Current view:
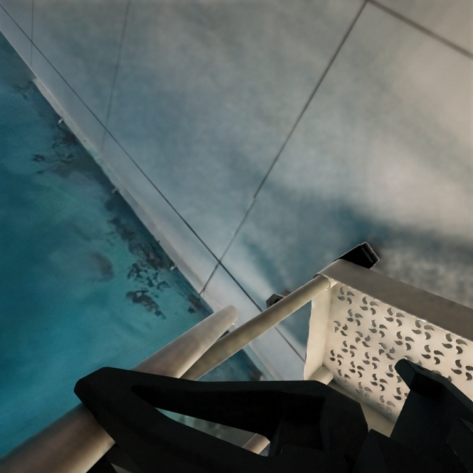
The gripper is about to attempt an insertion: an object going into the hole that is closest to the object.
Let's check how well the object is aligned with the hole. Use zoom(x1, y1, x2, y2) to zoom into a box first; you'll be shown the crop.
zoom(180, 260, 290, 370)
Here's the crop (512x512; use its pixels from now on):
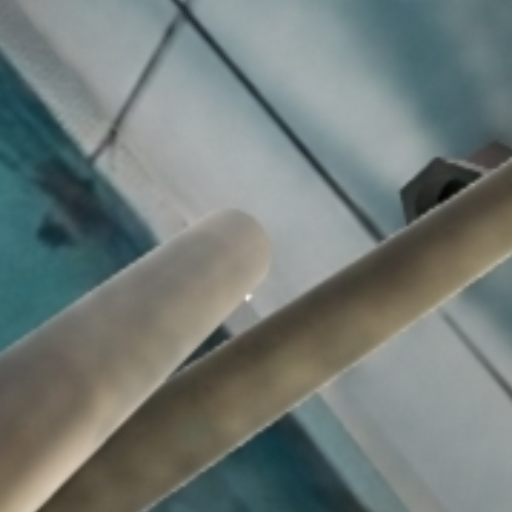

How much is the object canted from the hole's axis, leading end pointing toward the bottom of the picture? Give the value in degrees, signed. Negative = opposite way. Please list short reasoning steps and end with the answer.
Leading end at (229, 251)
50 mm back along its center line: (155, 312)
If it were straight, that would be at (122, 264)
The difference has a component of 48.4 px toward the bottom of the picture
At about 6.96 px/mm, that's 48.4 / 6.96 = 7.0 mm
Its back end leans asin(7.0 / 50) = 8° that way, so its leading end points toward the top of the picture
So: -8

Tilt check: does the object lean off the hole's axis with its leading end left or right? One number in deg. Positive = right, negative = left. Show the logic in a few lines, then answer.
Leading end at (229, 251)
50 mm back along its center line: (155, 312)
If it were straight, that would be at (122, 264)
The difference has a component of 31.4 px right
At about 6.29 px/mm, that's 31.4 / 6.29 = 5.0 mm
Its back end leans asin(5.0 / 50) = 6° that way, so its leading end points left
So: -6

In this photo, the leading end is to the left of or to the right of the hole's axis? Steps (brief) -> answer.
Leading end at (229, 251), hole at (445, 206)
Gap along the axis ≈ 161.4 mm
Pushed straight in, it lands at (413, 230)
Its miss has a component of 33.0 px left
Scale that way ≈ 3.56 px/mm
Offset = 33.0 / 3.56 = 9.3 mm
So: Left

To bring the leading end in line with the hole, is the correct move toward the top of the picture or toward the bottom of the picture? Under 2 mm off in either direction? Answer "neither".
Up

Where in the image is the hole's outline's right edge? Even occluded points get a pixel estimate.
(476, 206)

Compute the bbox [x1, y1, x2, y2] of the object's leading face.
[187, 207, 271, 295]

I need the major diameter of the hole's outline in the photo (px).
64 px

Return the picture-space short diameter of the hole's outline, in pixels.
60 px
